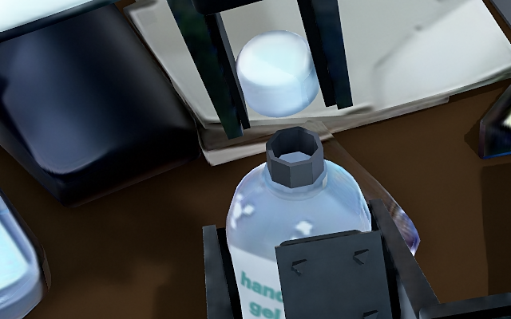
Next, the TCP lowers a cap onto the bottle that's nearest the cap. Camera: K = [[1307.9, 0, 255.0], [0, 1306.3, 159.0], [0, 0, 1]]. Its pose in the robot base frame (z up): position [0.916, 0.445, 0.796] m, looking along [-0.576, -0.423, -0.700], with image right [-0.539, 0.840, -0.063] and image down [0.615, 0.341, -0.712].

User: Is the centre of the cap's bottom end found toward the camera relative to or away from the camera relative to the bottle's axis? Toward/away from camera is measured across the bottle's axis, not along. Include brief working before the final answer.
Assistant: Bottom at (281, 85), bottle at (294, 145)
Gap along the axis ≈ 26.5 mm
Pushed straight on, it lands at (285, 153)
Its miss has a component of 6.8 px toward the camera
Scale that way ≈ 2.35 px/mm
Offset = 6.8 / 2.35 = 2.9 mm
=> Toward

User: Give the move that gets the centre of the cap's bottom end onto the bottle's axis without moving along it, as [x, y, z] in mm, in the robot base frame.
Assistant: [-3.8, 0.5, 0.0]

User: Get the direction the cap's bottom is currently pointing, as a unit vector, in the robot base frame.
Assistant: [-0.24, -0.01, -0.97]

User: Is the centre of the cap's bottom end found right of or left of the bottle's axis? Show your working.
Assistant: Bottom at (281, 85), bottle at (294, 145)
Gap along the axis ≈ 26.5 mm
Pushed straight on, it lands at (285, 153)
Its miss has a component of 8.7 px left
Scale that way ≈ 3.39 px/mm
Offset = 8.7 / 3.39 = 2.6 mm
=> Left

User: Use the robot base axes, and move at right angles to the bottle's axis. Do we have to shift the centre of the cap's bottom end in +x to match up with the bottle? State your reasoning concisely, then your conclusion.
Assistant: Move right ≈ 2.6 mm, along [-0.56, 0.83, 0.00]
Move away from the camera ≈ 2.9 mm, along [-0.83, -0.56, 0.00]
x: 2.6 × -0.56 + 2.9 × -0.83 = -3.9 mm
=> No

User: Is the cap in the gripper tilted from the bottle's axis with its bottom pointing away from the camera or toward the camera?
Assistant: Away

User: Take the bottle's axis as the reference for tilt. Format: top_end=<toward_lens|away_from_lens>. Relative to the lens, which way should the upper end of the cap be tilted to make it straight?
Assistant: top_end=away_from_lens
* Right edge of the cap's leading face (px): (320, 79)
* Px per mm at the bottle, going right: 3.4
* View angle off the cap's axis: 38 degrees
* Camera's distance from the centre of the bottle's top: 38.7 cm
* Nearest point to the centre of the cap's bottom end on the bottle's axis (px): (290, 78)
